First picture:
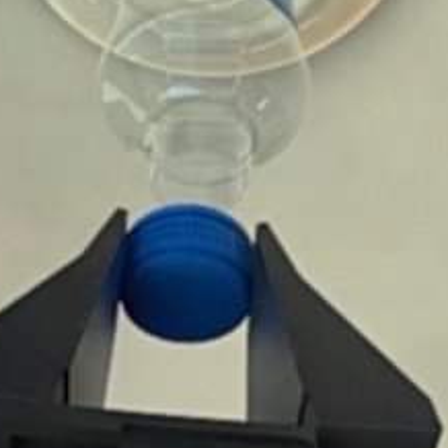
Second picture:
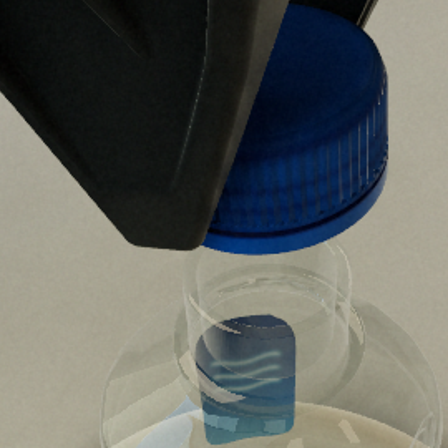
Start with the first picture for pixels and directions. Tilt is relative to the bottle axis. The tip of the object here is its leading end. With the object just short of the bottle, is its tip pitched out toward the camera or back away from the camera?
Back away from the camera
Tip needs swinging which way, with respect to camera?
Toward the camera.
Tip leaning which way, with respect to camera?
Away from the camera.
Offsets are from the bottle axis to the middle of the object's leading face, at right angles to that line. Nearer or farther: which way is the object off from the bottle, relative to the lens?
Farther
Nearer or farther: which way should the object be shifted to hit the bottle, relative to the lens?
Nearer
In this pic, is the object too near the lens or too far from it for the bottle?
Too far
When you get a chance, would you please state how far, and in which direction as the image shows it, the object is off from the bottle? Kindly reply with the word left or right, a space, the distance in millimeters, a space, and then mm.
left 2.3 mm
